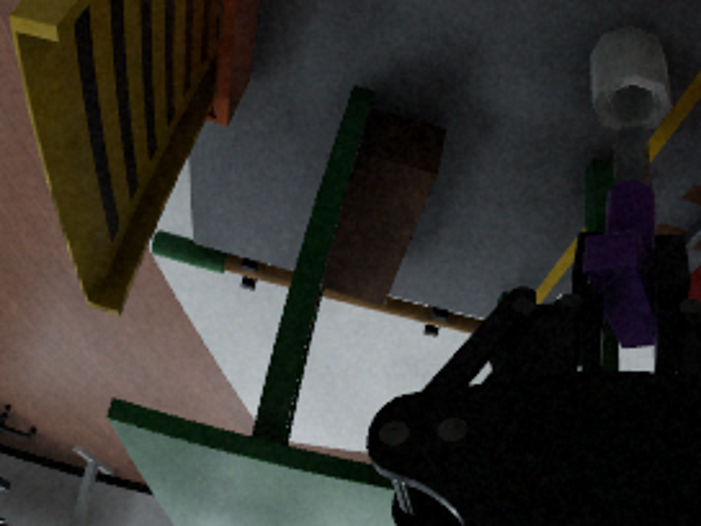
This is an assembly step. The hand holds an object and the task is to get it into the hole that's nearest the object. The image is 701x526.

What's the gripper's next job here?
Swing the object's tail end 4° right, pivoting on its leading end. Move the object 3.2 mm to the near side. Then slide it straight in.
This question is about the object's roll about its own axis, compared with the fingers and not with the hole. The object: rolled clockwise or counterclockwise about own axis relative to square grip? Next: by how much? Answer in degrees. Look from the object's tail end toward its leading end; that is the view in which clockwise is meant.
Hard to tell from this view: probably between 6° counterclockwise and 36° counterclockwise. A closer look or another angle would help.
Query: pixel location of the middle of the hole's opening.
[632, 105]
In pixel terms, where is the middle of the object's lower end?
[632, 132]
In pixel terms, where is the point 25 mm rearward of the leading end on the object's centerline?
[631, 198]
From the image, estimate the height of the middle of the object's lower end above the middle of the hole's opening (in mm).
8.1
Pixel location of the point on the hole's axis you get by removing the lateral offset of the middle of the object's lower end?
[634, 124]
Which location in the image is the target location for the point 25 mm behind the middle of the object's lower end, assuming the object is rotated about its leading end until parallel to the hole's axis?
[637, 198]
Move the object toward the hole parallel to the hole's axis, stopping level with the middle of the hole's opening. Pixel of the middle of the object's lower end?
[631, 114]
